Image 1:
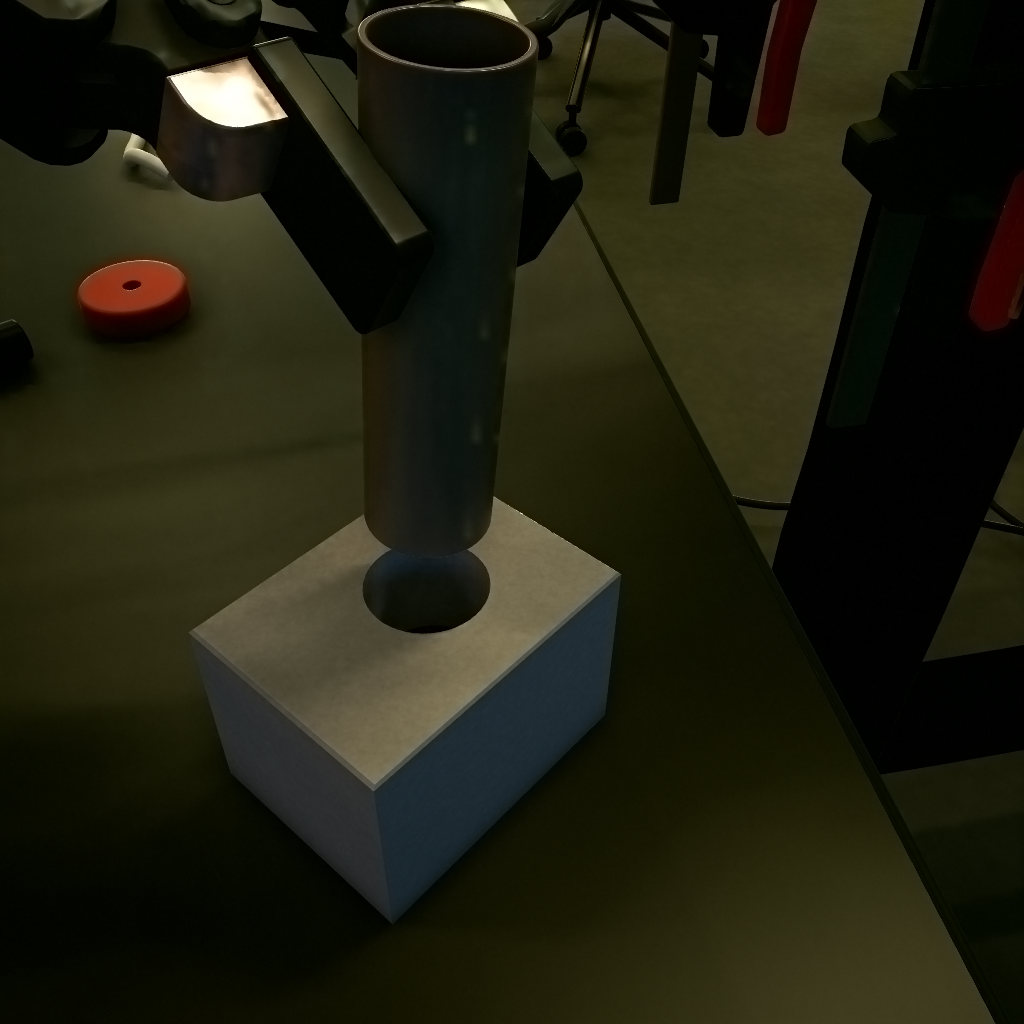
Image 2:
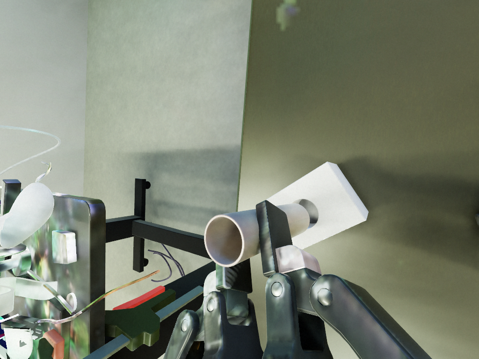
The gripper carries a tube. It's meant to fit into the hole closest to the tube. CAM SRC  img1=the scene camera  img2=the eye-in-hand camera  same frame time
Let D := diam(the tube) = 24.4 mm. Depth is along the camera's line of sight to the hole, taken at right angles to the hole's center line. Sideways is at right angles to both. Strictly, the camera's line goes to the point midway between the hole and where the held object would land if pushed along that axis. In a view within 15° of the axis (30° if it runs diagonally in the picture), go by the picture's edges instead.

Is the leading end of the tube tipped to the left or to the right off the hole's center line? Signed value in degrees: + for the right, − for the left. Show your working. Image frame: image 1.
Leading end at [428, 512]
50 mm back along its center line: [437, 287]
If it were straight, that would be at [414, 283]
The difference has a component of 22.9 px to the right
At about 6.27 px/mm, that's 22.9 / 6.27 = 3.7 mm
Its rear end leans asin(3.7 / 50) = 4° that way, so its leading end points to the left
Final answer: -4
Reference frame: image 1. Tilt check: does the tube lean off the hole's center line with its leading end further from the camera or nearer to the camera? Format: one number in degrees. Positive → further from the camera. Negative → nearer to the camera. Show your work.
If it were straight, the tube would be seen about 47° from end-on
It's seen about 46° from end-on
Its rear end leans 47 - 46 = 1° nearer to the camera, so its leading end points further from the camera
Final answer: 1
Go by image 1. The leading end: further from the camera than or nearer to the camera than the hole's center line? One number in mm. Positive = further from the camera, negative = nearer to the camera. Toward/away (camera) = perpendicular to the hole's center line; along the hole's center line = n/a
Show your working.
Image 1: leading end at [428, 512], hole at [426, 584]
Image 2: leading end at [294, 218], hole at [302, 214]
Let g be the gap along the axis, d the offset away from image 1's camera, and s the offset to the right in image 1
s ≈ 1.2 mm
In image 1 it looks 13.8 mm out along the axis: 0.69 g + 0.73 d = 13.8
In image 2 it looks 0.4 mm across the axis (down is positive): 0.75 d - 0.66 s = 0.4
Solving: g = 18.3 mm, d = 1.6 mm
Final answer: 1.6
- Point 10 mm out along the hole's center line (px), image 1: [424, 549]
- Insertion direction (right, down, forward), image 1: [-0.01, 0.73, 0.68]
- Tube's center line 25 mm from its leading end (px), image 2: [280, 222]
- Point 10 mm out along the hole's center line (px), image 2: [299, 215]
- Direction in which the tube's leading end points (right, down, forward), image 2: [0.58, 0.03, 0.82]
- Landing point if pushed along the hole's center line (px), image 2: [301, 215]
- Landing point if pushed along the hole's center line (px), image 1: [432, 579]
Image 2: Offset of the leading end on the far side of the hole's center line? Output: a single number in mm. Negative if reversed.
1.8
